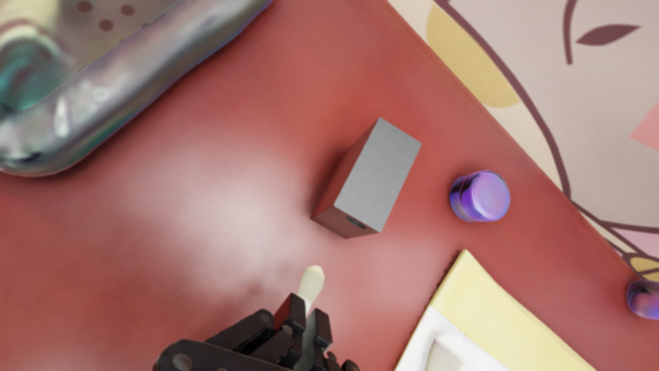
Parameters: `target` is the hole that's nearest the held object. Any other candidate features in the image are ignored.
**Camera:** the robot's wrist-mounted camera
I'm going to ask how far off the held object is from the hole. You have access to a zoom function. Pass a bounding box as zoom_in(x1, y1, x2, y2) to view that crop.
zoom_in(250, 160, 400, 310)
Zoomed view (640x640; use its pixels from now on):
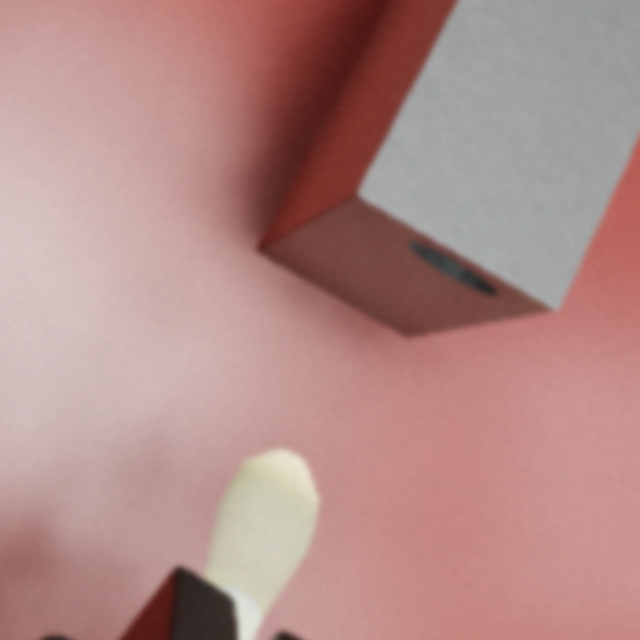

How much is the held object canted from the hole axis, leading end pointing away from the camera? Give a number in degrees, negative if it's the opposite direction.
21

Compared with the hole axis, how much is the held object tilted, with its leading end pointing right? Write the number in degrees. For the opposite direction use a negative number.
-5
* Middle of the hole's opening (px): (453, 269)
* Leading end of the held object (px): (291, 458)
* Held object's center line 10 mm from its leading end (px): (259, 537)
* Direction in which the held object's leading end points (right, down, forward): [0.33, -0.71, 0.62]
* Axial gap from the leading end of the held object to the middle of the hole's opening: 27.0 mm
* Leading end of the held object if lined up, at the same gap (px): (347, 484)
